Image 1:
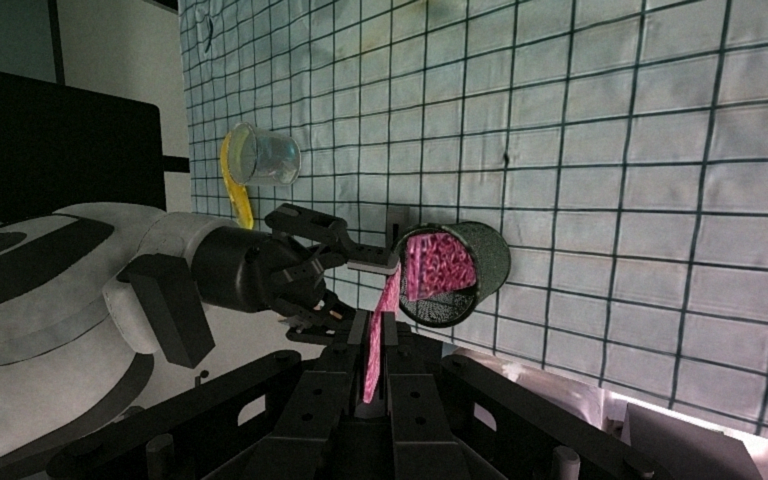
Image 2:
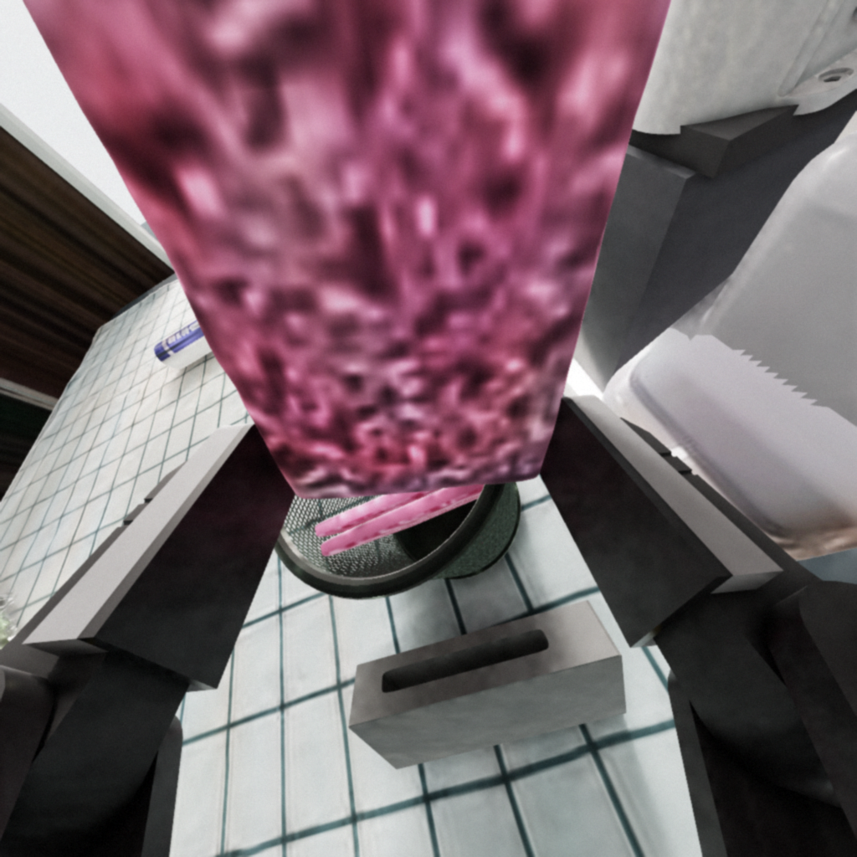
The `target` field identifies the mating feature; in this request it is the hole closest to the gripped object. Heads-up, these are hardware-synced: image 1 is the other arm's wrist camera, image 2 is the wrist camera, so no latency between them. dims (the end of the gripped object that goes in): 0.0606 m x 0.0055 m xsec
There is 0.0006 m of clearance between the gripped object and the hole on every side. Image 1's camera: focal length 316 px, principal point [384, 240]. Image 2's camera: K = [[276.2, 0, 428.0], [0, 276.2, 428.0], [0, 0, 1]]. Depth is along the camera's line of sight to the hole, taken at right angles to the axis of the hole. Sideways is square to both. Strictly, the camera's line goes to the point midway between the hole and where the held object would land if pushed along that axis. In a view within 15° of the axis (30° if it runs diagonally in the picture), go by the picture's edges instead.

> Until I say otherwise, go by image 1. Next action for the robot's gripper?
Tilt the gripped object's tail end 12° right and 15° towards the camera, pivoting on its leading end. Roll it 3° counterclockwise, as seen from its tail end. Move the gripped object 3.1 mm left and 11.8 mm towards the camera. Then push it straight in.
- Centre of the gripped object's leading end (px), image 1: [397, 288]
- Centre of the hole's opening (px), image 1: [394, 251]
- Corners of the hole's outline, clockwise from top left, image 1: [392, 223], [398, 223], [397, 277], [391, 277]
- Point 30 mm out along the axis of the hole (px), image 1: [394, 259]
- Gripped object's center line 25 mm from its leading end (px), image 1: [390, 307]
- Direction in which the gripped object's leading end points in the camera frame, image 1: [0.25, -0.47, 0.84]
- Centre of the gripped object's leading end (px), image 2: [420, 486]
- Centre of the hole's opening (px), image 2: [462, 661]
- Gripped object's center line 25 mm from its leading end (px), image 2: [409, 401]
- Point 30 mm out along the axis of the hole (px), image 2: [434, 613]
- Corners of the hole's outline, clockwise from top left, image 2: [382, 671], [542, 627], [550, 648], [381, 694]
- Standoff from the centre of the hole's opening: 74.6 mm
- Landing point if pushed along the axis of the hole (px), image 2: [491, 642]
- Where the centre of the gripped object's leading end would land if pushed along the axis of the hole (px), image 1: [397, 261]
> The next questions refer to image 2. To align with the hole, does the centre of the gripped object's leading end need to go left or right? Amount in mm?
12.1 mm left
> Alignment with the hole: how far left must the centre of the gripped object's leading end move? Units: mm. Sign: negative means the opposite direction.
+12.1
